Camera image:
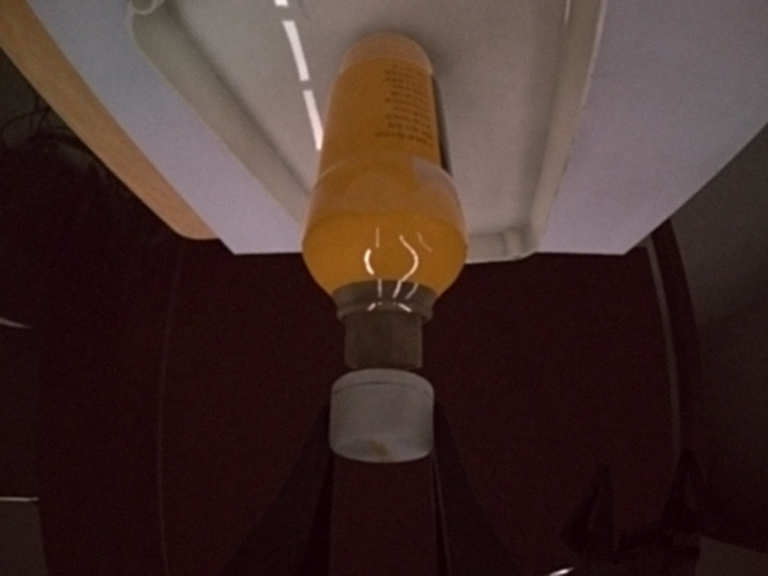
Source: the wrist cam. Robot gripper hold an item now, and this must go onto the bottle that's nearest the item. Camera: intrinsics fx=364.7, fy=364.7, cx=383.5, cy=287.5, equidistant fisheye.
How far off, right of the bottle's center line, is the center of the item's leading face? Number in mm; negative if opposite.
0
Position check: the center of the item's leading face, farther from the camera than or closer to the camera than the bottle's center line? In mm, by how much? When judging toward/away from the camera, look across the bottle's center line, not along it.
Can't tell exactly from this view: somewhere between 17 mm closer and 4 mm closer. I'd look again from closer, or from another side.
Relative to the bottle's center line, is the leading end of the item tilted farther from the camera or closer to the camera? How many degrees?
22.2° farther
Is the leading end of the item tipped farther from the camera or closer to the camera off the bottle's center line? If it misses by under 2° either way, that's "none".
farther
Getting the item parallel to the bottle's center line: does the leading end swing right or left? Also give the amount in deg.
0.9° left
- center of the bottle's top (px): x=384, y=366
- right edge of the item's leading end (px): x=432, y=392
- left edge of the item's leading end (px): x=332, y=390
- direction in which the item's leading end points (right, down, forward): [0.02, -0.75, 0.66]
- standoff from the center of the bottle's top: 9 mm
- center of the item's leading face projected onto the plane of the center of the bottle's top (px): x=382, y=364
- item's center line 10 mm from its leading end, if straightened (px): x=382, y=424
